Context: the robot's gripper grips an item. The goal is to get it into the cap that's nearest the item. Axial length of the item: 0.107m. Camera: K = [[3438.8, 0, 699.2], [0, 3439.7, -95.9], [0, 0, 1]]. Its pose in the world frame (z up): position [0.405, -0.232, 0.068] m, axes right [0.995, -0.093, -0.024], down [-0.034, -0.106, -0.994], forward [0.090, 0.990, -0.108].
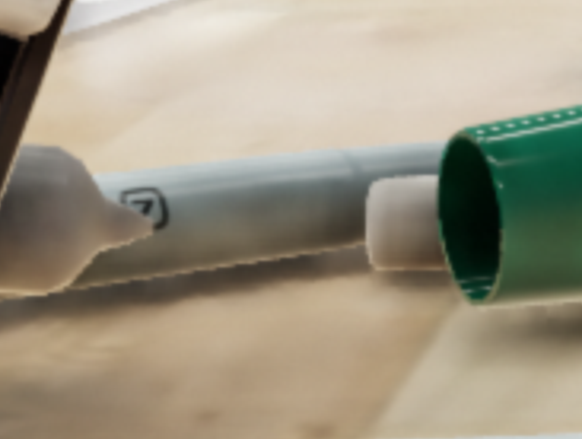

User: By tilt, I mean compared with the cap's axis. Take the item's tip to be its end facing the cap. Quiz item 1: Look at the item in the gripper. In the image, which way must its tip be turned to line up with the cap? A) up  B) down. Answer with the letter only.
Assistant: A
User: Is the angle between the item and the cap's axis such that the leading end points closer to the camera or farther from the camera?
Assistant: closer
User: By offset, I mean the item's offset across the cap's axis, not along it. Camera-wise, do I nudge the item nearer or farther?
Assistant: farther
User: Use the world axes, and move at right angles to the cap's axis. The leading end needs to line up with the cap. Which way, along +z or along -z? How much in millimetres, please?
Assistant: -z, 3.0 mm
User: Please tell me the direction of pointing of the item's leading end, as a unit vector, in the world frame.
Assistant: [0.96, 0.21, -0.17]
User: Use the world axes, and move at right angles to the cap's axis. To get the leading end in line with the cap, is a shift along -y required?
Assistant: no
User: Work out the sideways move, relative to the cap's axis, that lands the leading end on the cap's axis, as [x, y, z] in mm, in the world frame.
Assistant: [-1.3, 3.5, -3.0]
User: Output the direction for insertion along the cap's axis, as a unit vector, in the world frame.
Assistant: [0.94, 0.35, 0.00]
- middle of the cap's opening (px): (470,218)
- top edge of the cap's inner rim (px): (461,136)
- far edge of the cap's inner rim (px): (440,221)
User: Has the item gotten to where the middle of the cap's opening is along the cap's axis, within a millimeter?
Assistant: no
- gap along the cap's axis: 29.1 mm
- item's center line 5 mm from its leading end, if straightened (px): (92,233)
